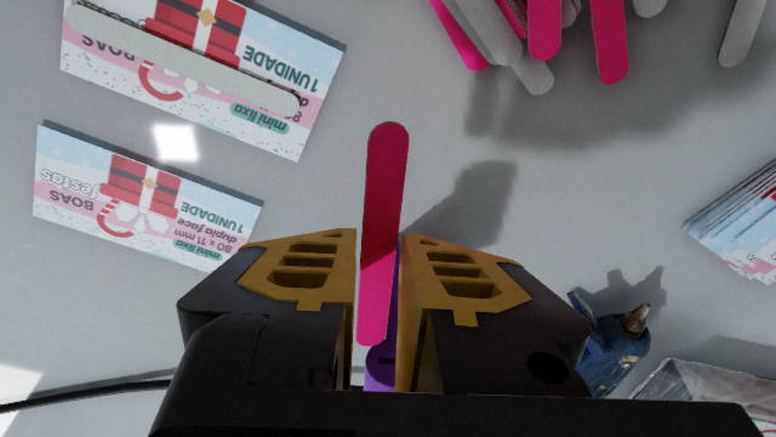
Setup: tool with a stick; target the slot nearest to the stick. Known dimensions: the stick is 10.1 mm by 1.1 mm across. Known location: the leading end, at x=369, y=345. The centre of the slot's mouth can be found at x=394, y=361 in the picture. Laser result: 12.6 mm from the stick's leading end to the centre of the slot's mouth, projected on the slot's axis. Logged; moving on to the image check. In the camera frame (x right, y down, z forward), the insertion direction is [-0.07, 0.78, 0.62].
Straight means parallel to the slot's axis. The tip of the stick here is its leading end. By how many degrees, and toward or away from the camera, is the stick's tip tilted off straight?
2 degrees, toward the camera.

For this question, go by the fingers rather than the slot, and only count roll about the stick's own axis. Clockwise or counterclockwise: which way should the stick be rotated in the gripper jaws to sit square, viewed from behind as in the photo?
Clockwise

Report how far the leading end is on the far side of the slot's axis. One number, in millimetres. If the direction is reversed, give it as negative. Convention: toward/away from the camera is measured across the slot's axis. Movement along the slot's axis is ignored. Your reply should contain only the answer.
-3.9

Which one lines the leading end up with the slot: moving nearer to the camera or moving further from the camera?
further

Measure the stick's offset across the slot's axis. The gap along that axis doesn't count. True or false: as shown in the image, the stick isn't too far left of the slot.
False
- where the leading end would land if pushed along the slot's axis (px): x=368, y=367

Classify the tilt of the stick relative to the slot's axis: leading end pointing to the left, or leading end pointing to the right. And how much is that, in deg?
left, 1 deg

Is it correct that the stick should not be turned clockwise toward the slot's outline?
No
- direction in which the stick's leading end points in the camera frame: [-0.08, 0.80, 0.59]
